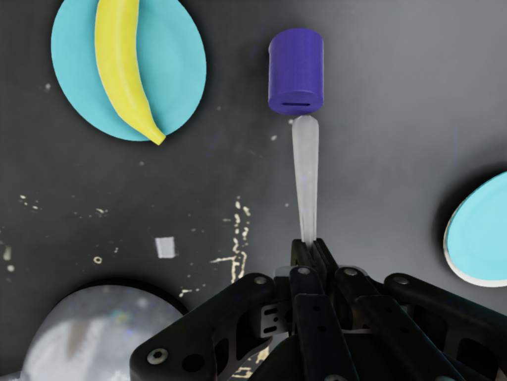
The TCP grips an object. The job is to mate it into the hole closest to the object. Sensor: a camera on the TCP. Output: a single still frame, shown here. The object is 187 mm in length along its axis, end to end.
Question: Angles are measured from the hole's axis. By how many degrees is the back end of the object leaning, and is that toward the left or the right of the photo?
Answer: 2°, toward the right.

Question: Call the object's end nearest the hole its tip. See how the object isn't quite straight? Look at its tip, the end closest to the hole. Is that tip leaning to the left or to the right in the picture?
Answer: Left

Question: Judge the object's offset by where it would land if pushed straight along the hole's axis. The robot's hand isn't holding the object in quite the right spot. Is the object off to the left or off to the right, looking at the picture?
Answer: It's off to the right.

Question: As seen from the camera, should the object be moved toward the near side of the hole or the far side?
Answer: near
